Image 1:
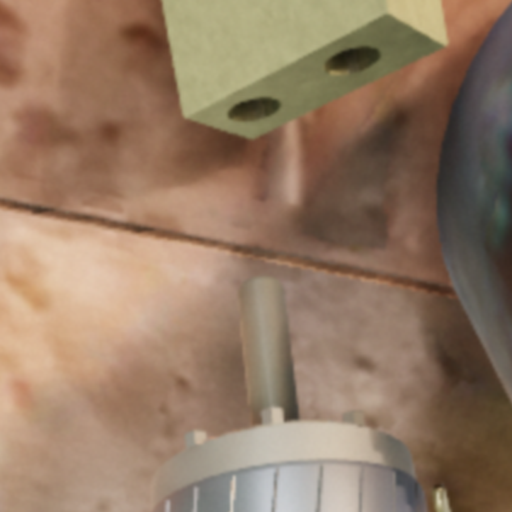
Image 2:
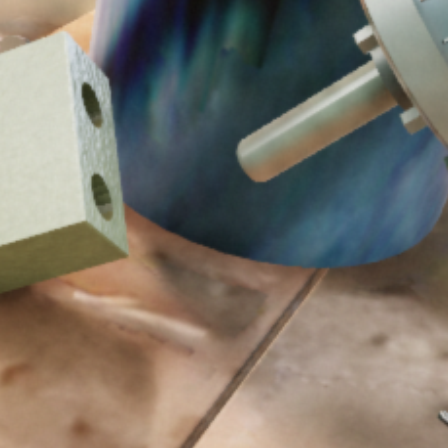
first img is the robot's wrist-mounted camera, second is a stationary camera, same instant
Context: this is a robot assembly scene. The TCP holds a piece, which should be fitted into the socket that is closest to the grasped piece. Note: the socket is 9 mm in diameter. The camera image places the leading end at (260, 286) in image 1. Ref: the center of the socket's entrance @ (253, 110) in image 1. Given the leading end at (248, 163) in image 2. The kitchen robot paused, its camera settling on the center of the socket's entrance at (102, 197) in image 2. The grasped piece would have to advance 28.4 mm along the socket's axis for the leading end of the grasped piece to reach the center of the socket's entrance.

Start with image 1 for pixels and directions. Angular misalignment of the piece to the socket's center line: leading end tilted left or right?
Right

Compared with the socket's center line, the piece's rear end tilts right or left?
Left

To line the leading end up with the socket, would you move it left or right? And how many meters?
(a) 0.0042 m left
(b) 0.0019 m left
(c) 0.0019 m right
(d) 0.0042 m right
d

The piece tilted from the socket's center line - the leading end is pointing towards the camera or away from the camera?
Away

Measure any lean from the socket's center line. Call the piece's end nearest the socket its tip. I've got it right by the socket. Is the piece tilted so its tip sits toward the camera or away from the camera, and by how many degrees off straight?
Tip away from the camera, 17°
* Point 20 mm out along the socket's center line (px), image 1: (275, 231)
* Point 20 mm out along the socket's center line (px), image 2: (204, 165)
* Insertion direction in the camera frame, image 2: [-0.91, 0.24, 0.34]
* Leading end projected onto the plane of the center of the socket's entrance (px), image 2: (98, 209)
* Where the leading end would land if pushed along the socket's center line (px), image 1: (229, 114)
